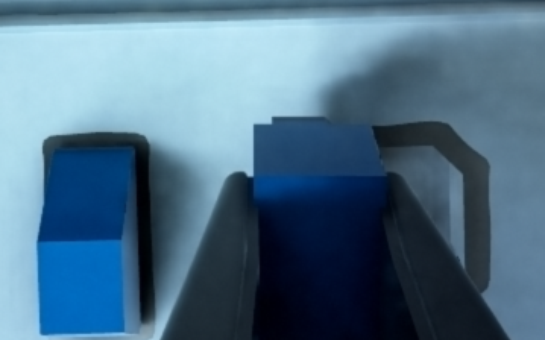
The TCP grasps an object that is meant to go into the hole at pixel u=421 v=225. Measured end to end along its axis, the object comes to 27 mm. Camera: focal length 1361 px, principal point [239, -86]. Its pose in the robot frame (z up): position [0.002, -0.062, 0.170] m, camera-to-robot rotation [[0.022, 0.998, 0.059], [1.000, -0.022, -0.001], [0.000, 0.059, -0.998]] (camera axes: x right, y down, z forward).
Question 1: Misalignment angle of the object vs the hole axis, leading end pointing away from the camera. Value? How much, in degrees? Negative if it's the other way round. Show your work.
Leading end at [307, 191]
20 mm back along its center line: [315, 261]
If it were straight, that would be at [318, 247]
The difference has a component of 13.1 px away from the camera
At about 10.52 px/mm, that's 13.1 / 10.52 = 1.2 mm
Its back end leans asin(1.2 / 20) = 3° that way, so its leading end points toward the camera
Answer: -3
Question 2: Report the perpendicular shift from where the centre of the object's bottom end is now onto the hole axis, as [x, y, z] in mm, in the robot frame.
[6.6, 13.4, 0.0]
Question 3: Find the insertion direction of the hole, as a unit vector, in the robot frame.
[0.00, 0.00, -1.00]
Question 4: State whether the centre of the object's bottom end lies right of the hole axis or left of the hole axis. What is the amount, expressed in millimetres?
left, 10.8 mm
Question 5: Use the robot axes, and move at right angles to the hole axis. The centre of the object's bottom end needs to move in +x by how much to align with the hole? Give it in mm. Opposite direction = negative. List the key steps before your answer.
Move right ≈ 10.8 mm, along [-0.30, 0.95, 0.00]
Move away from the camera ≈ 10.3 mm, along [0.95, 0.30, 0.00]
x: 10.8 × -0.3 + 10.3 × 0.95 = 6.5 mm
Answer: 6.5
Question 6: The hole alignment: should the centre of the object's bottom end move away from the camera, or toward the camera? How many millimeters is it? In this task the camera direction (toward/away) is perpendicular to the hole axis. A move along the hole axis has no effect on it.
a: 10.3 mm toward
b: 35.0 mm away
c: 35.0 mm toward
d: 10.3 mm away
d
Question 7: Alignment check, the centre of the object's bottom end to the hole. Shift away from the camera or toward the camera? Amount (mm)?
away, 10.3 mm
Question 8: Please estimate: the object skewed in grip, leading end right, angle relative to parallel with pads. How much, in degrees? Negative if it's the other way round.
0
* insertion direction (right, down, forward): [0.00, -0.06, 1.00]
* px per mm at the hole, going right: 8.7
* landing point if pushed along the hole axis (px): [303, 171]
